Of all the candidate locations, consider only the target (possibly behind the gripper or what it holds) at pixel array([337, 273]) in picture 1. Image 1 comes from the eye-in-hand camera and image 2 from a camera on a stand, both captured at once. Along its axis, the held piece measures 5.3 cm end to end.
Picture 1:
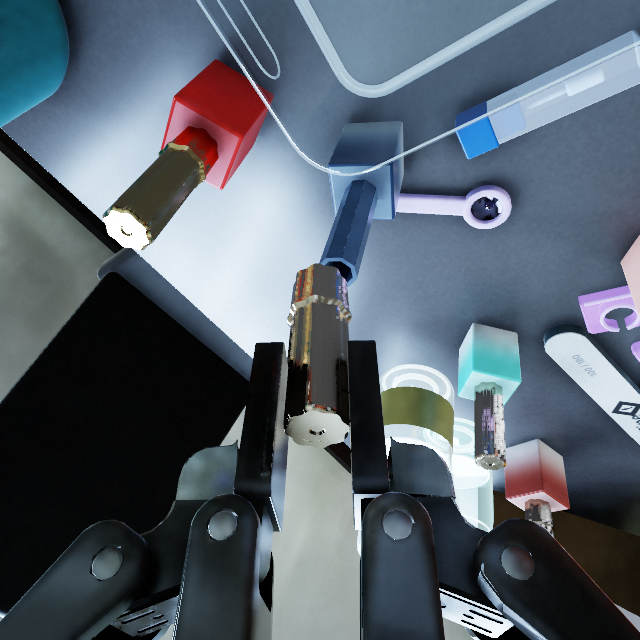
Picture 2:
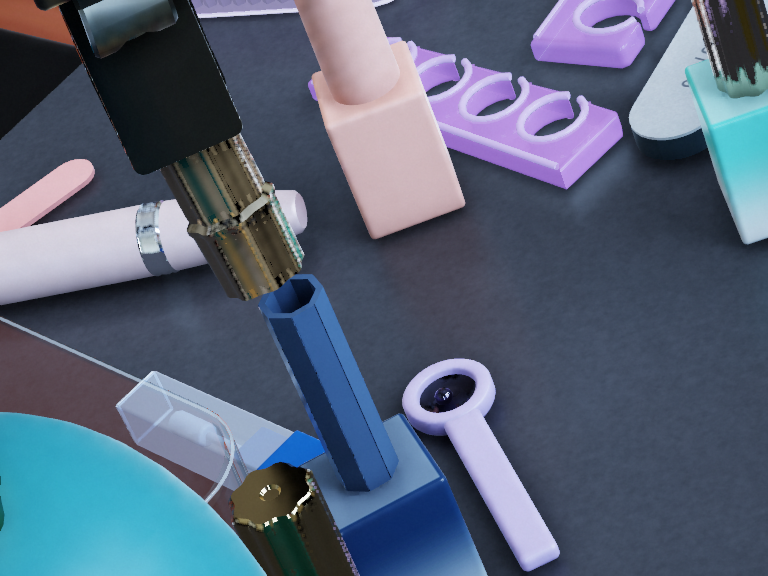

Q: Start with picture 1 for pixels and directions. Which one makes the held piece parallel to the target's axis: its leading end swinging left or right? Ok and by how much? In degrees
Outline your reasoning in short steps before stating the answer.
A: Leading end at (319, 285)
50 mm back along its center line: (317, 418)
If it were straight, that would be at (273, 422)
The difference has a component of 40.1 px right
At about 4.23 px/mm, that's 40.1 / 4.23 = 9.5 mm
Its back end leans asin(9.5 / 50) = 11° that way, so its leading end points left
=> right, 11°

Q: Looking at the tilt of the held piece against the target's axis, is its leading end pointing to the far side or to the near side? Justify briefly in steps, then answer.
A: If it were straight, the held piece would be seen about 44° from end-on
It's seen about 38° from end-on
Its back end leans 44 - 38 = 6° to the near side, so its leading end points to the far side
=> far side

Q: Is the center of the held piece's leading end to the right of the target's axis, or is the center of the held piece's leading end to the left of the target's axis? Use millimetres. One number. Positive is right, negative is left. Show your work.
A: Leading end at (319, 285), target at (337, 273)
Gap along the axis ≈ 9.7 mm
Pushed straight on, it lands at (326, 265)
Its miss has a component of 12.5 px left
Scale that way ≈ 3.06 px/mm
Offset = 12.5 / 3.06 = 4.1 mm
=> -4.1

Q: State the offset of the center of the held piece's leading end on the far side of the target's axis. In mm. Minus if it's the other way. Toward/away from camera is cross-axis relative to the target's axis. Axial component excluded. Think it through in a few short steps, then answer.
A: Picture 1: leading end at (319, 285), target at (337, 273)
Picture 2: leading end at (265, 275), target at (290, 296)
Let g be the gap along the axis, d the offset away from picture 1's camera, and s the offset to the right in picture 1
s ≈ -4.1 mm
In picture 1 it looks 5.2 mm out along the axis: 0.67 g + 0.75 d + 0.01 s = 5.2
In picture 2 it looks 5.7 mm out along the axis: 0.8 g - 0.16 d + 0.58 s = 5.7
Solving: g = 9.8 mm, d = -1.7 mm
=> -1.7
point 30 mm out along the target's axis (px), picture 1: (316, 340)
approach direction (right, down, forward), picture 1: [0.22, -0.71, 0.67]
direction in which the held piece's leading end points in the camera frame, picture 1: [0.01, -0.68, 0.74]
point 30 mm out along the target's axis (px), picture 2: (238, 180)
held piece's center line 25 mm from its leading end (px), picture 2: (208, 168)
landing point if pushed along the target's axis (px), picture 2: (282, 311)
